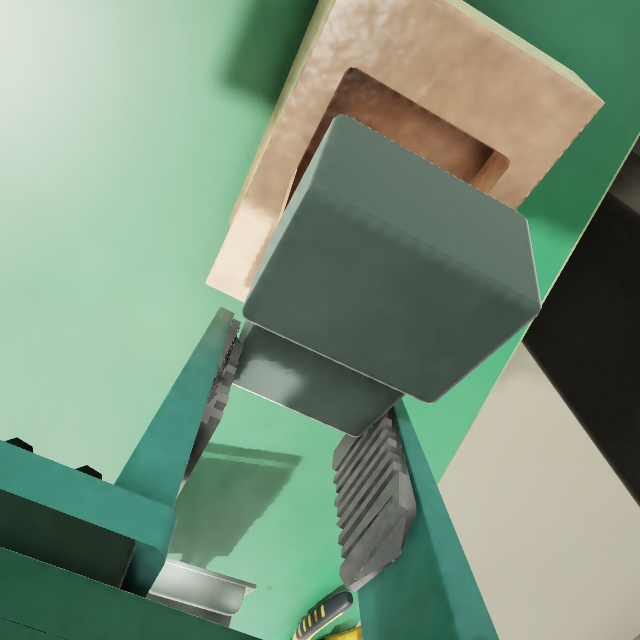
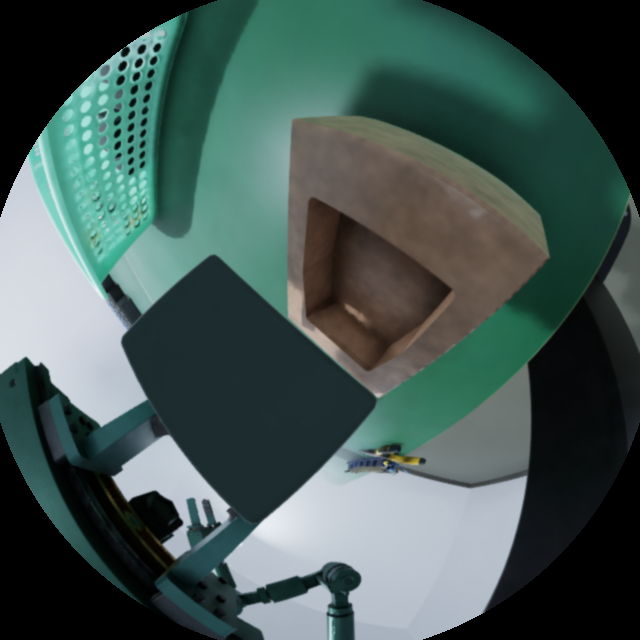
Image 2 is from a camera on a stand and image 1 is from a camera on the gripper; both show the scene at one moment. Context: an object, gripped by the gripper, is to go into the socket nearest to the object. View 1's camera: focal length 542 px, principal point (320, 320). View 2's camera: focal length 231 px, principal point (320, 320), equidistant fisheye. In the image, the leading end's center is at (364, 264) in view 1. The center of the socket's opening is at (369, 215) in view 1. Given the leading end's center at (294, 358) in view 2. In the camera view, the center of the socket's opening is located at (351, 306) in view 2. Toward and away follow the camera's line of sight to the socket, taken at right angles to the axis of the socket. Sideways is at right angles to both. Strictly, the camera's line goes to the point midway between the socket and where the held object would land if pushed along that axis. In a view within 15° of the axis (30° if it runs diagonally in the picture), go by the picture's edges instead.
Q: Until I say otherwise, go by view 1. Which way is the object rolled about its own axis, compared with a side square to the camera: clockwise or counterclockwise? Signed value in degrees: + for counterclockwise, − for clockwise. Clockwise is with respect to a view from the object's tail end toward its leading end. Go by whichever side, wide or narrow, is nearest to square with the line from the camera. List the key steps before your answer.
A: Across its leading end, its midline runs from (278, 221) to (444, 305)
Square to the camera, that would run from (271, 247) to (459, 282)
So it's rolled about 20° clockwise
=> -20

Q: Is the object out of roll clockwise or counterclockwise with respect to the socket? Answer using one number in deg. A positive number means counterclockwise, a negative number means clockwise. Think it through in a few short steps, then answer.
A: Across its leading end, its midline runs from (278, 221) to (444, 305)
Matched to the socket, that would run from (278, 221) to (444, 305)
So it's rolled about 0°
=> 0

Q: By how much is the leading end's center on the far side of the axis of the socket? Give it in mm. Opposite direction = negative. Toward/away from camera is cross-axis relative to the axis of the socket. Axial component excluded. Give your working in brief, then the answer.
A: View 1: leading end at (364, 264), socket at (369, 215)
View 2: leading end at (294, 358), socket at (351, 306)
Let g be the gap along the axis, d the offset away from view 1's camera, and s the offset to the right in view 1
s ≈ 0.5 mm
In view 1 it looks 11.7 mm out along the axis: 0.44 g + 0.9 d = 11.7
In view 2 it looks 22.6 mm out along the axis: 0.83 g + 0.44 d - 0.34 s = 22.6
Solving: g = 27.7 mm, d = -0.6 mm
=> -0.6

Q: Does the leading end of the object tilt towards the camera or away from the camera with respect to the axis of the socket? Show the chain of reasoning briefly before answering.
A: If it were straight, the object would be seen about 31° from end-on
It's seen about 38° from end-on
Its tail end leans 38 - 31 = 7° away from the camera, so its leading end points towards the camera
=> towards
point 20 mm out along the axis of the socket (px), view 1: (364, 250)
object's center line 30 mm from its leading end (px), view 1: (346, 355)
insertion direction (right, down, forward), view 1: [0.13, -0.60, 0.79]
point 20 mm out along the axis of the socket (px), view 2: (311, 342)
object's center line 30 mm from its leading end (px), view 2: (223, 428)
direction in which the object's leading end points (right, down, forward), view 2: [0.68, -0.66, 0.33]
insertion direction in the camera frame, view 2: [0.68, -0.59, 0.44]
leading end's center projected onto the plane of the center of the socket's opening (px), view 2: (352, 306)
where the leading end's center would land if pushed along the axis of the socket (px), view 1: (371, 214)

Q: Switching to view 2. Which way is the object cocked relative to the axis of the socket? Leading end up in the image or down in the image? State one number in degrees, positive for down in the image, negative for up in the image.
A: -3
